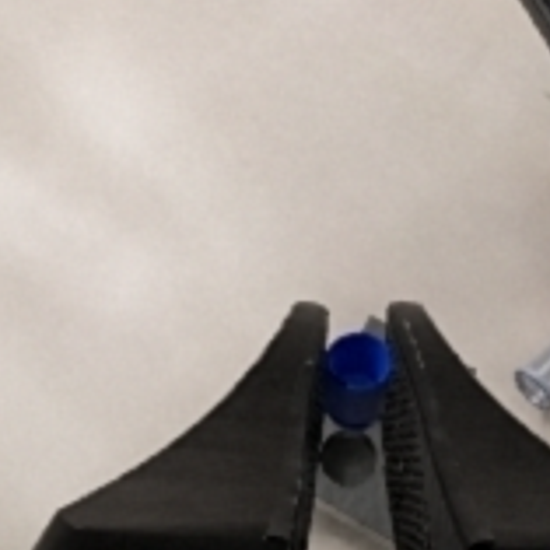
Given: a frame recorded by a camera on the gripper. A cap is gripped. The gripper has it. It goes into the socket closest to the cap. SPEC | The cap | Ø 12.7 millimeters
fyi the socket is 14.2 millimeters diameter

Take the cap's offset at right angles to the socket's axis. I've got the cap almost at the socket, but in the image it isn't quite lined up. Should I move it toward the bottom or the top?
top

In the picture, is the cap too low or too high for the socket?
It's too low in the picture.

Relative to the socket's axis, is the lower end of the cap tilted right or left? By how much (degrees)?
left, 1°

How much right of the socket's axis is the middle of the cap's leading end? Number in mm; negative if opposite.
0

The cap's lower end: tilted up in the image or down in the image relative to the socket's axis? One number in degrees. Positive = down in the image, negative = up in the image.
+14

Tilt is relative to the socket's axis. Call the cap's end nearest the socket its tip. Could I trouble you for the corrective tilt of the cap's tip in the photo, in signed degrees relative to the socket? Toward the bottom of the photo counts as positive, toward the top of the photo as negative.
-14°
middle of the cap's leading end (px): (354, 408)
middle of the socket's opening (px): (348, 456)
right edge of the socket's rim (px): (377, 457)
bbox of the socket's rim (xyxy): [319, 428, 376, 487]
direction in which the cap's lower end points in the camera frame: [-0.05, 0.71, 0.71]
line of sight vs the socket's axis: 12°
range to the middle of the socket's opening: 17.9 cm

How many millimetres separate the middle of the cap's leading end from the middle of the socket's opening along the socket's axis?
Hard to tell from nearly end-on: probably 38 to 57 mm. A side view would settle it.
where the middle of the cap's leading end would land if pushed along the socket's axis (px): (349, 463)
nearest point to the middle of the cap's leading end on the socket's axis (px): (353, 400)
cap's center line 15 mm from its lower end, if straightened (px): (356, 383)
